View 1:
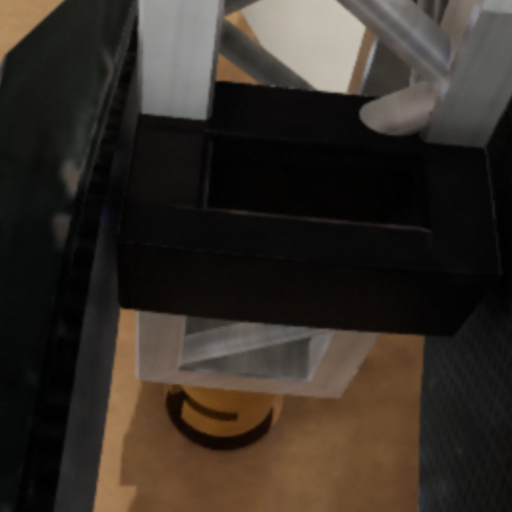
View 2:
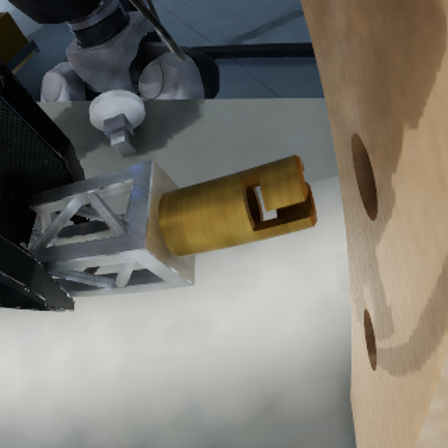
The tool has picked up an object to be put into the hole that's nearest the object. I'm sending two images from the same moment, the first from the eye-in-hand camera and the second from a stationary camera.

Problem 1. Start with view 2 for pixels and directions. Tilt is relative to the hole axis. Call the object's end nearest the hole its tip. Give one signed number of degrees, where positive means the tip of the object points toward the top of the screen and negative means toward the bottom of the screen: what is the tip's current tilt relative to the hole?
3
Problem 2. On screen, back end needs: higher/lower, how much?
Higher, 3°
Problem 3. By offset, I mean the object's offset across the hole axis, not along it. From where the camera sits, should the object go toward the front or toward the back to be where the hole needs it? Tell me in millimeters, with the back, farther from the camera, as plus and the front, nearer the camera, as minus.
+1.9 mm
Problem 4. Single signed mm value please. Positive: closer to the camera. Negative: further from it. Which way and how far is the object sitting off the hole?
1.9
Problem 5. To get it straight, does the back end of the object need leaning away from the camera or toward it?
Toward the camera
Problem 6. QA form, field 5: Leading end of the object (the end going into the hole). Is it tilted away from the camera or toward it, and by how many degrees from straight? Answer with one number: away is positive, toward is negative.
-7°
